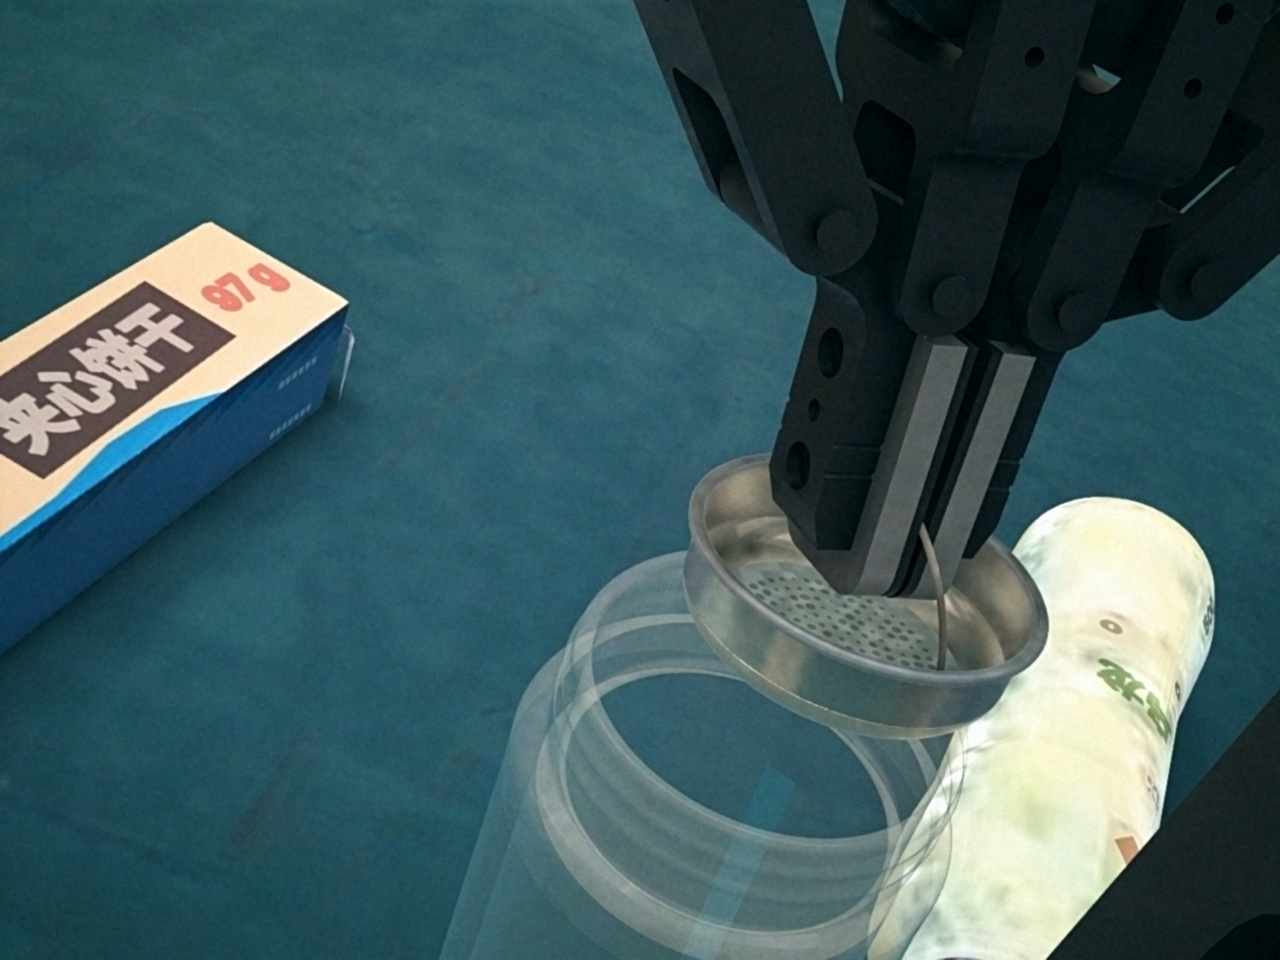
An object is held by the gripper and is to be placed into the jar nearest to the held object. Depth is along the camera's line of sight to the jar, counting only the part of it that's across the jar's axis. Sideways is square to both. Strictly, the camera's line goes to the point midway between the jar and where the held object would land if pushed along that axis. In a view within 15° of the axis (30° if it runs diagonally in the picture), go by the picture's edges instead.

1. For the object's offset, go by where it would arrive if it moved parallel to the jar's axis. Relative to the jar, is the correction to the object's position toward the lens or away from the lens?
Toward the lens
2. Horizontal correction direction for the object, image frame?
left
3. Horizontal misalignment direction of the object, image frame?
right
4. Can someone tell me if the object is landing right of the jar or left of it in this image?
It's landing right of it.
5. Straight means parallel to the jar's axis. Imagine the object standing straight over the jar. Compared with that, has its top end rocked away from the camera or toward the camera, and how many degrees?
Away from the camera, 9 degrees.
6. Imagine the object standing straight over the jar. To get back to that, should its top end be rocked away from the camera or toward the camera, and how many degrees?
Toward the camera, 9 degrees.
